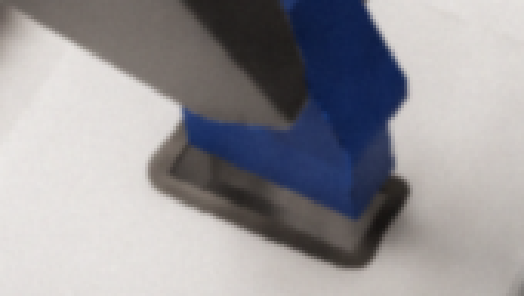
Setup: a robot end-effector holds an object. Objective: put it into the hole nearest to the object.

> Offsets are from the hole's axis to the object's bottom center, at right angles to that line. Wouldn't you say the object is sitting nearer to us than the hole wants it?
No
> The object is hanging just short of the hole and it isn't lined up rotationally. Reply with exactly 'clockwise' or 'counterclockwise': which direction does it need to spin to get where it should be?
counterclockwise
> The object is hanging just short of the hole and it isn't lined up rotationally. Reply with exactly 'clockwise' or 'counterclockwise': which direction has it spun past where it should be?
clockwise
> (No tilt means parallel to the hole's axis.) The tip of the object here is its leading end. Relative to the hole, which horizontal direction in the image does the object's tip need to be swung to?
Left
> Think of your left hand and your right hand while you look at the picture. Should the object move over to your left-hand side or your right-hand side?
It should move over to the left-hand side.
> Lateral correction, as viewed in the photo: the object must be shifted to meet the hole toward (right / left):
Left
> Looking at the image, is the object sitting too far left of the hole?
No
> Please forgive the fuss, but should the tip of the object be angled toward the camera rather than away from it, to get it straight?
No
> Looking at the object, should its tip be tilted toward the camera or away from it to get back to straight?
away
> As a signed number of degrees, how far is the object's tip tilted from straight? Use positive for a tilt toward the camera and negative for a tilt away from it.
+3.1°
